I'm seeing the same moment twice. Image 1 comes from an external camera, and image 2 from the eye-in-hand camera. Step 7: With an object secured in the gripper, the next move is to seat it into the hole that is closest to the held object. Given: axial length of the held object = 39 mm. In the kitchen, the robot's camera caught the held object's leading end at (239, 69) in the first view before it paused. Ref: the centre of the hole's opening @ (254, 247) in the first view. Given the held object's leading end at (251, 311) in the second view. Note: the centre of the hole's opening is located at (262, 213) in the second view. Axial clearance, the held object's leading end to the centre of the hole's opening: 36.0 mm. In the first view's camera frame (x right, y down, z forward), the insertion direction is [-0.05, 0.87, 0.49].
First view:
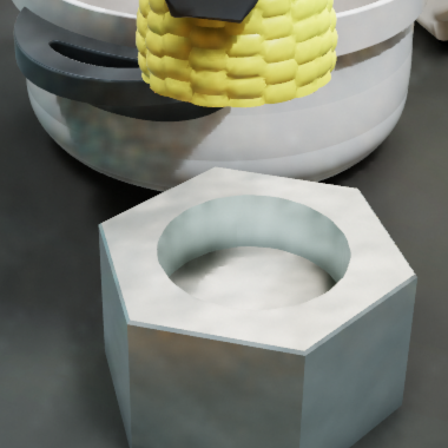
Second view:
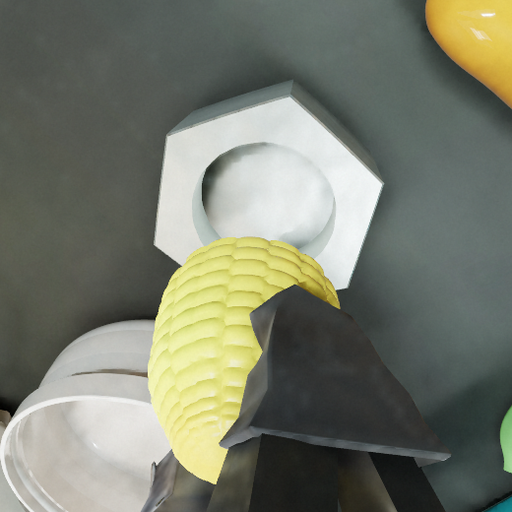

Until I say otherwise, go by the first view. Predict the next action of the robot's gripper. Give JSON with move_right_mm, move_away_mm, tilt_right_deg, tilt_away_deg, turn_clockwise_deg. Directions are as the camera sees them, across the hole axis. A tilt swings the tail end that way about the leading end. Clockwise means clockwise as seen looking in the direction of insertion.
{"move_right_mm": 3.8, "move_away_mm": -6.0, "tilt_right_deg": 3, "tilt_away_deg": -5, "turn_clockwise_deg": 0}
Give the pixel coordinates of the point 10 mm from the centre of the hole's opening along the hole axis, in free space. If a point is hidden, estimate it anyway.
(255, 205)
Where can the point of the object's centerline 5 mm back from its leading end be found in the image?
(238, 44)
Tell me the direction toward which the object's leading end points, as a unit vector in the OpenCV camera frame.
[0.00, 0.91, 0.42]
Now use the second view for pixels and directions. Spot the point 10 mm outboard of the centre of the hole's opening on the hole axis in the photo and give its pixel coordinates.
(259, 228)
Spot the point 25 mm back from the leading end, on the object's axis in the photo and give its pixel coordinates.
(236, 403)
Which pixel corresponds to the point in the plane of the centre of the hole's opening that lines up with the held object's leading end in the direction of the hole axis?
(265, 237)
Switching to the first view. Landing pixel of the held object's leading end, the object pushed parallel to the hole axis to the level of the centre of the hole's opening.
(235, 230)
